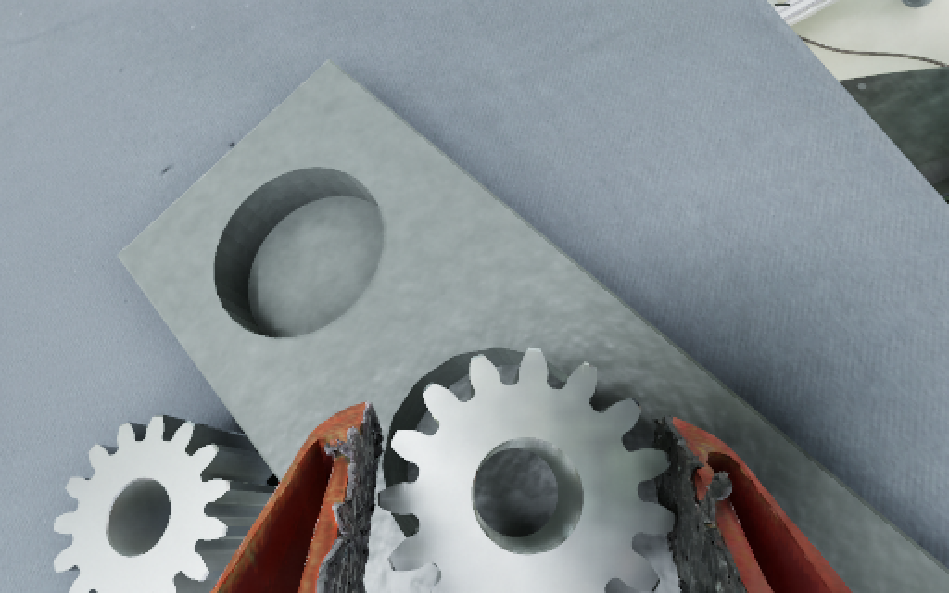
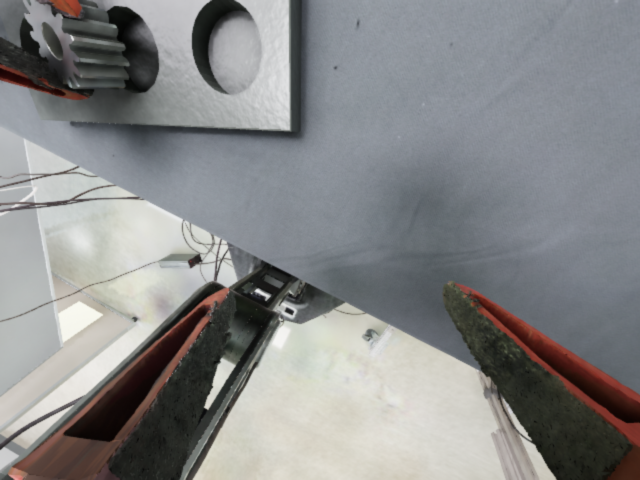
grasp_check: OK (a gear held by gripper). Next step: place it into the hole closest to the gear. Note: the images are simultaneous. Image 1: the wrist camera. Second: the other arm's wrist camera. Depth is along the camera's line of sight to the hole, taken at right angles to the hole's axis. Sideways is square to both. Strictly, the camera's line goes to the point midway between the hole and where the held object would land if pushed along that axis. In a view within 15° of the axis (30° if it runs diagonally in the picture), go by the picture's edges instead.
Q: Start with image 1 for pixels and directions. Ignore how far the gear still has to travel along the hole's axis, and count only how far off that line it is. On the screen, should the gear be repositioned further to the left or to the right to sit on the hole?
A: It should be repositioned further to the left.
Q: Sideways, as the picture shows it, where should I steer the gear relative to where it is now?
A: Further left
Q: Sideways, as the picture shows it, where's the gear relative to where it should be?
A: Too far right
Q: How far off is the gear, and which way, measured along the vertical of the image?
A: 6.6 mm toward the bottom
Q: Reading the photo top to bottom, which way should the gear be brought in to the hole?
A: Toward the top
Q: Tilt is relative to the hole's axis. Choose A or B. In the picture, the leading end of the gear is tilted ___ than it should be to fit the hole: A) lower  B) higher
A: B
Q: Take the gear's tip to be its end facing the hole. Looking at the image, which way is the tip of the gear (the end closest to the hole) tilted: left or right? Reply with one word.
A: left
